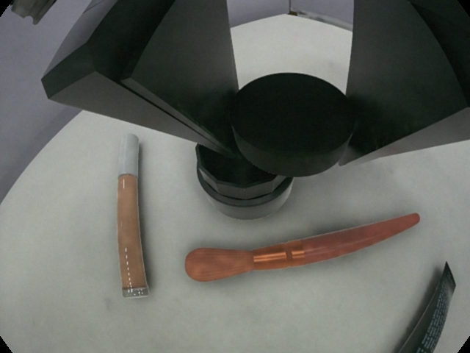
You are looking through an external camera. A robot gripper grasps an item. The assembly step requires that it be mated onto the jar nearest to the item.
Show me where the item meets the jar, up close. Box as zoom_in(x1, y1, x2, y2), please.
zoom_in(150, 0, 430, 280)
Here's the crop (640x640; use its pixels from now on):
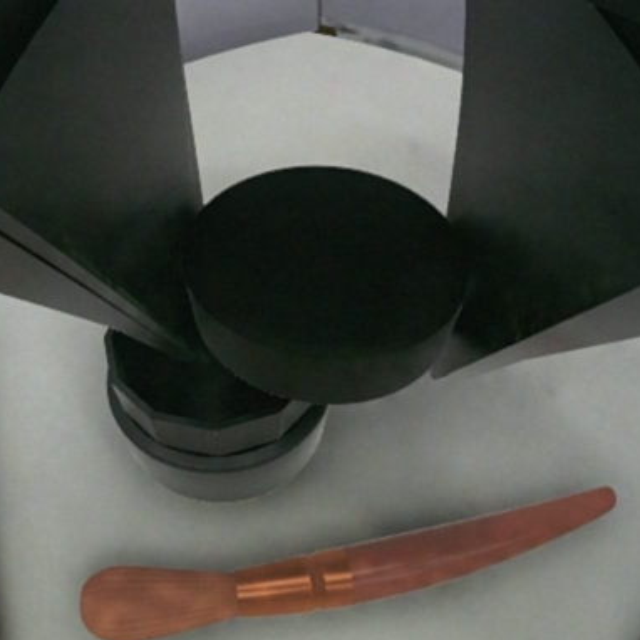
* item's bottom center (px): x=323, y=292
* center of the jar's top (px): x=213, y=329
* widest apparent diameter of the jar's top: 222 px
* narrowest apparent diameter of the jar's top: 169 px
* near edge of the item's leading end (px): x=332, y=406
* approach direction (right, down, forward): [0.12, 0.52, 0.84]
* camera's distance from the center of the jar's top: 8.1 cm
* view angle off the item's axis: 44°
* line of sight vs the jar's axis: 41°
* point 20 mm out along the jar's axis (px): x=202, y=242
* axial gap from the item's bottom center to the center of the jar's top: 4 mm
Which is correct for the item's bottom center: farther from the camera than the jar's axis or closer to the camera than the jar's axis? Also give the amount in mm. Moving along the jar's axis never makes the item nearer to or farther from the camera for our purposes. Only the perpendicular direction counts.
farther, 6 mm
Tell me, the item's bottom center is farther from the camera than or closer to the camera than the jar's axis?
farther
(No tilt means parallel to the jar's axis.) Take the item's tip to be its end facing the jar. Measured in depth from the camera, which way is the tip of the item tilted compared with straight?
Away from the camera
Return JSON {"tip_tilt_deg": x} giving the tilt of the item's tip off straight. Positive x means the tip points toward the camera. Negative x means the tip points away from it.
{"tip_tilt_deg": -2}
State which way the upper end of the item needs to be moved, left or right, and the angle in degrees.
Right, 3 degrees
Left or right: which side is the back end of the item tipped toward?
Left
